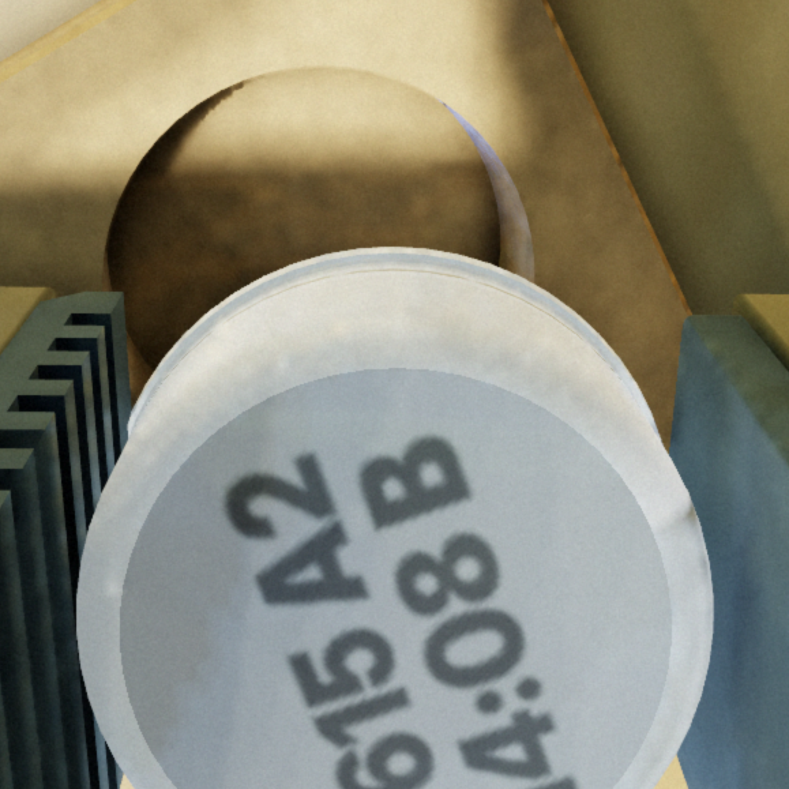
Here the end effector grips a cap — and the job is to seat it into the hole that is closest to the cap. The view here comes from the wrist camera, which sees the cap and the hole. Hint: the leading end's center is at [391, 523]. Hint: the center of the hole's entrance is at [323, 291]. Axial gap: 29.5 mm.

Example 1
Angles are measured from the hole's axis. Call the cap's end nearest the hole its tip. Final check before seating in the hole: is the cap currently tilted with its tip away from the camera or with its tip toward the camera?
It is tilted with its tip 11.4° away from the camera.

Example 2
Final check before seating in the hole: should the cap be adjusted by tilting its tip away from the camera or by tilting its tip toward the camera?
It should be adjusted by tilting its tip 11.4° toward the camera.

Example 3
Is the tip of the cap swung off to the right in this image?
Yes.

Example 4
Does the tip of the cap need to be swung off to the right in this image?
No.

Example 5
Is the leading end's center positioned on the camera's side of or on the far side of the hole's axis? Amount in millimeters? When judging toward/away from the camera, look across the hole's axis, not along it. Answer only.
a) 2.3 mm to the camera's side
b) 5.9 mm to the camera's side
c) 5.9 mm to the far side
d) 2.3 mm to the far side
c

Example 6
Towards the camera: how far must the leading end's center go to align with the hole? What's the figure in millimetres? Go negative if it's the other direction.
5.9
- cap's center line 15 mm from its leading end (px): [394, 607]
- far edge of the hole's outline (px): [395, 475]
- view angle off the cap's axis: 15.6°
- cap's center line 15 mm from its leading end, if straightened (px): [438, 650]
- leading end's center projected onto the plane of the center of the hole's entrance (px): [332, 367]
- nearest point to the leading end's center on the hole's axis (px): [380, 427]
